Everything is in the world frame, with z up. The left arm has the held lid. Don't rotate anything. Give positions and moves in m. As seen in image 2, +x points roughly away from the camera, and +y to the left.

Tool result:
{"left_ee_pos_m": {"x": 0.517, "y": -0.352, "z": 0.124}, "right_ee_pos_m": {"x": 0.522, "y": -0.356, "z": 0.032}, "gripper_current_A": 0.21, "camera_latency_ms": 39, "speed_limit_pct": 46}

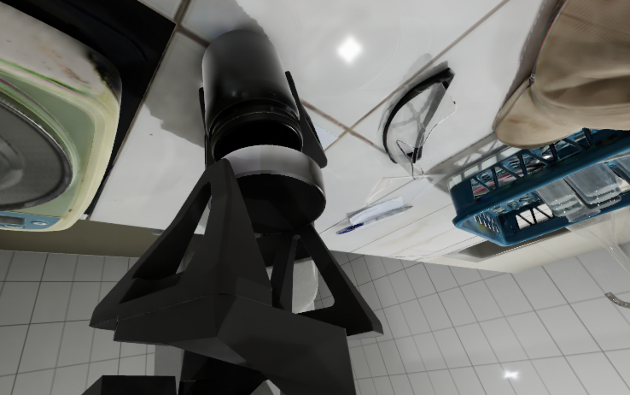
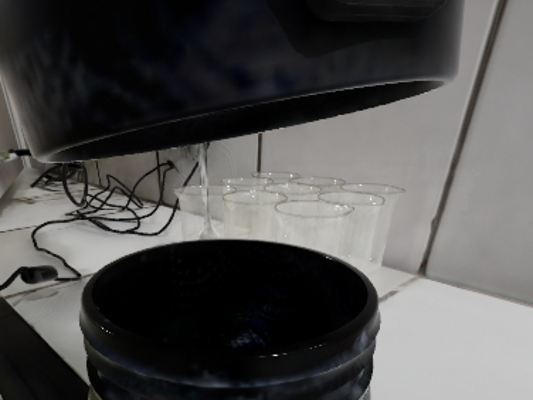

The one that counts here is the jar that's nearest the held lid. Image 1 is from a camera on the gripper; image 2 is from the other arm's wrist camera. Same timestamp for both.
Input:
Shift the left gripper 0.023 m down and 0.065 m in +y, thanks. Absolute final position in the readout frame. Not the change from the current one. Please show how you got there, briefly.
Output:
Now at {"x": 0.517, "y": -0.352, "z": 0.124}
Move by {"x": 0.000, "y": 0.065, "z": -0.023}
x: 0.517 + 0.000 = 0.517
y: -0.352 + 0.065 = -0.287
z: 0.124 - 0.023 = 0.101
Answer: {"x": 0.517, "y": -0.287, "z": 0.101}
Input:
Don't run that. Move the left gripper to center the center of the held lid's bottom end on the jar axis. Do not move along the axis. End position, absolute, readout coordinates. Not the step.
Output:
{"x": 0.515, "y": -0.351, "z": 0.124}
